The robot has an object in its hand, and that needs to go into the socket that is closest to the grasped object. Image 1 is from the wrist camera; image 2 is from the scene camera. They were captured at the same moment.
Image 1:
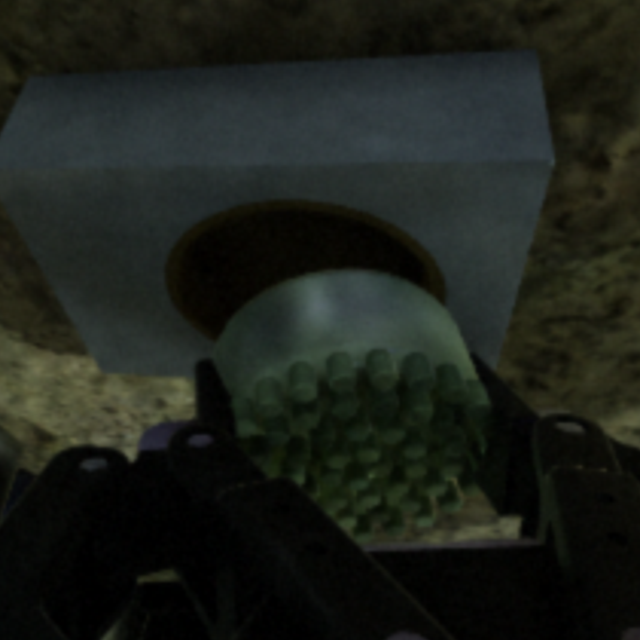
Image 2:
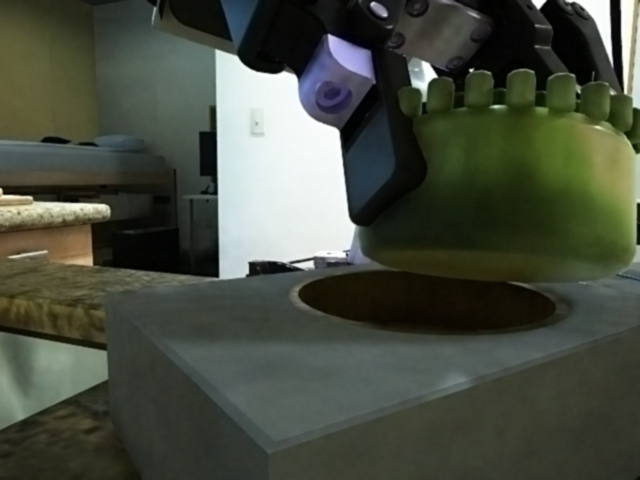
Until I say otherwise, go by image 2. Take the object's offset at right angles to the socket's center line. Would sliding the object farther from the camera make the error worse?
No

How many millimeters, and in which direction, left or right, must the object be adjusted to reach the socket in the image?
15 mm, left

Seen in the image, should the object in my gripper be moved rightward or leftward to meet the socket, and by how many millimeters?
Leftward, 15 mm

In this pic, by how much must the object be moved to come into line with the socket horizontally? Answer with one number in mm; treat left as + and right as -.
+15 mm

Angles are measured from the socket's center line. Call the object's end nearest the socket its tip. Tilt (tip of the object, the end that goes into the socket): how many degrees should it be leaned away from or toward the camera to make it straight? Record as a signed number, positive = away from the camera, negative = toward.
16.8°
